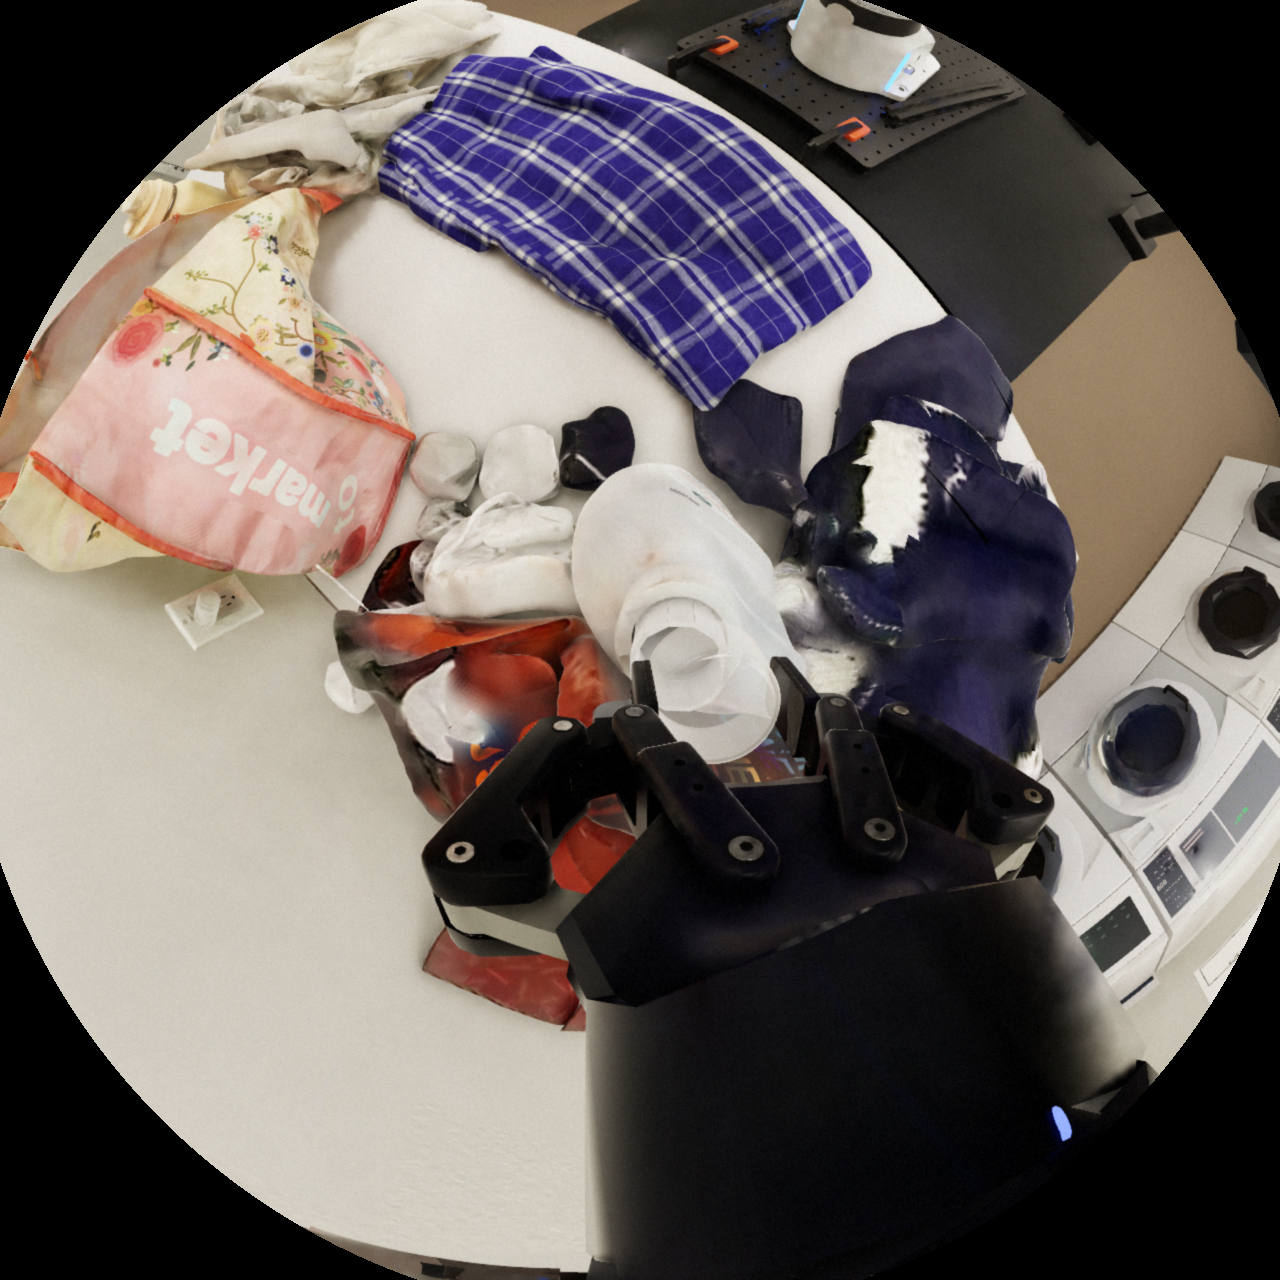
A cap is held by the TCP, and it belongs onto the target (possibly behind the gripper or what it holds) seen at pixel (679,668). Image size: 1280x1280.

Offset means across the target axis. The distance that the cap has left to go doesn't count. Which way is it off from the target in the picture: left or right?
Right
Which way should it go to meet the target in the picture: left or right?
Left
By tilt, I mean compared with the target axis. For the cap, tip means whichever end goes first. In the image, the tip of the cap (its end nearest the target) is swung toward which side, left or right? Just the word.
left
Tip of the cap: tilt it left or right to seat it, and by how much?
Right by 7°
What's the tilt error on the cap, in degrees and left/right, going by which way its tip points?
7° left
